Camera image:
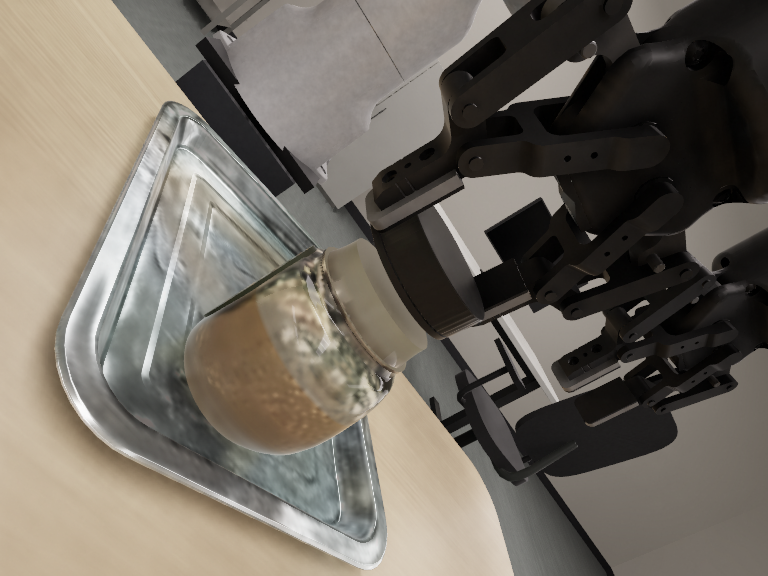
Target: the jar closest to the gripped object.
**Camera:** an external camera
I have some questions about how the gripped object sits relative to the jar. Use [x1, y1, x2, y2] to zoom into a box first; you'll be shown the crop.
[290, 200, 500, 410]
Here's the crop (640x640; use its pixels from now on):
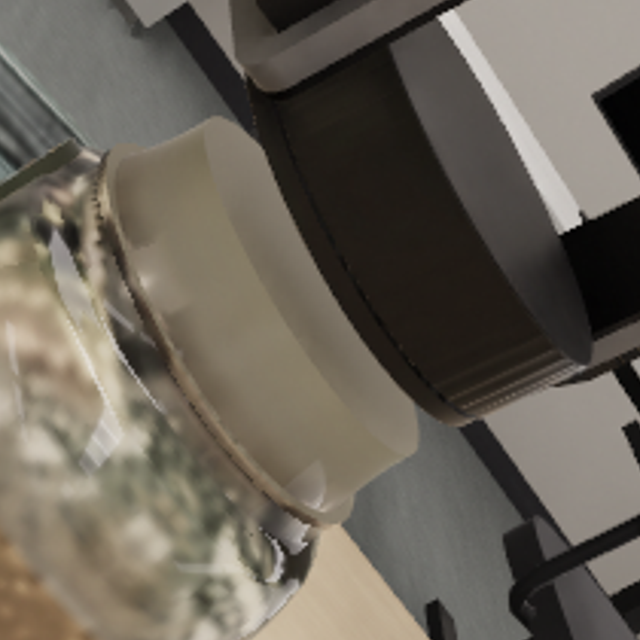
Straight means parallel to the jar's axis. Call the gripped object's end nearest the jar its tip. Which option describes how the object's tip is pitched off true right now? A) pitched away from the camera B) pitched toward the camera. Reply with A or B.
A
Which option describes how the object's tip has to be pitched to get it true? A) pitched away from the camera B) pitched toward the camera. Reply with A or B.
B
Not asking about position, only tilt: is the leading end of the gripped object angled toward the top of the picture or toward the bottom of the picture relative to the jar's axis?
up
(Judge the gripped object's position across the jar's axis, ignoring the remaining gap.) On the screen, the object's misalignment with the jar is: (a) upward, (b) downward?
(a) upward
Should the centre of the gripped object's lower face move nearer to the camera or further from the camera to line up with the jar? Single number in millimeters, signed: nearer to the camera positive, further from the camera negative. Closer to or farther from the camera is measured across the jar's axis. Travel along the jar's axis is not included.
4
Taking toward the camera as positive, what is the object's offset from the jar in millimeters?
-4 mm
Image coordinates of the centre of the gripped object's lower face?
(365, 223)
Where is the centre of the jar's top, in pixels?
(315, 282)
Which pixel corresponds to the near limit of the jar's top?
(276, 308)
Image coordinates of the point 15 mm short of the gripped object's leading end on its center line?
(457, 174)
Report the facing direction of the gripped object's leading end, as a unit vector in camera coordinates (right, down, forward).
[-0.84, 0.44, 0.30]
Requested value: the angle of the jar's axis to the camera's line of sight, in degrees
77.8°
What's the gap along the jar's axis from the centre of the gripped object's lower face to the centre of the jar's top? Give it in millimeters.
10 mm
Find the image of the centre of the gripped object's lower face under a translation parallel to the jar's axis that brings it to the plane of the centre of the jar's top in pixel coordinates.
(308, 257)
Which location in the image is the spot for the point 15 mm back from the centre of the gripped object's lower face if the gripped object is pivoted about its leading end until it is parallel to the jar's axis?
(455, 168)
